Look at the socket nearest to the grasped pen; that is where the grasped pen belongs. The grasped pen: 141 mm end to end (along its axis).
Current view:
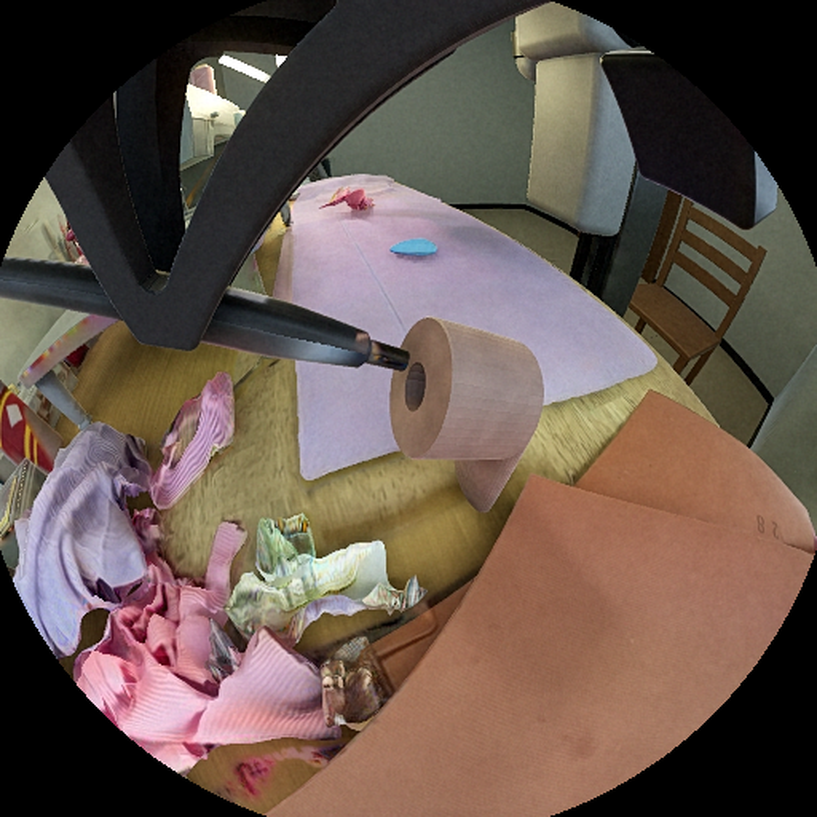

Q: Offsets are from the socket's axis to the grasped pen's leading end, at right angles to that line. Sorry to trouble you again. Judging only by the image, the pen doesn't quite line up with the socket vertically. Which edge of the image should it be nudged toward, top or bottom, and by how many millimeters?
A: Bottom, 6.1 mm

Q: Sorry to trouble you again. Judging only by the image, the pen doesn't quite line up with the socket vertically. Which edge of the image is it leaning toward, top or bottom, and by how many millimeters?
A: Top, 6.1 mm

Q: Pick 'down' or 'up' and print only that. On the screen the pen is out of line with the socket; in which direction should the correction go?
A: down

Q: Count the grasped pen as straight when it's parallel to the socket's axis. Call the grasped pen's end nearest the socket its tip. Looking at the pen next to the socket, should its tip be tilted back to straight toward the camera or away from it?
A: Its tip should be tilted back toward the camera.

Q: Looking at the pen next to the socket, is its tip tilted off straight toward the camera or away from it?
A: Its tip is tilted off away from the camera.

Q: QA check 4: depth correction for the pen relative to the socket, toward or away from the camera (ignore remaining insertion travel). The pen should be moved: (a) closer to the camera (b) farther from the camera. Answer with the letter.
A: b

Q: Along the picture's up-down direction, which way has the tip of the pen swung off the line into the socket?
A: Downward

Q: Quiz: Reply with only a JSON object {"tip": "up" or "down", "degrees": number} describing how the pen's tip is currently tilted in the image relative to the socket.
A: {"tip": "down", "degrees": 6}
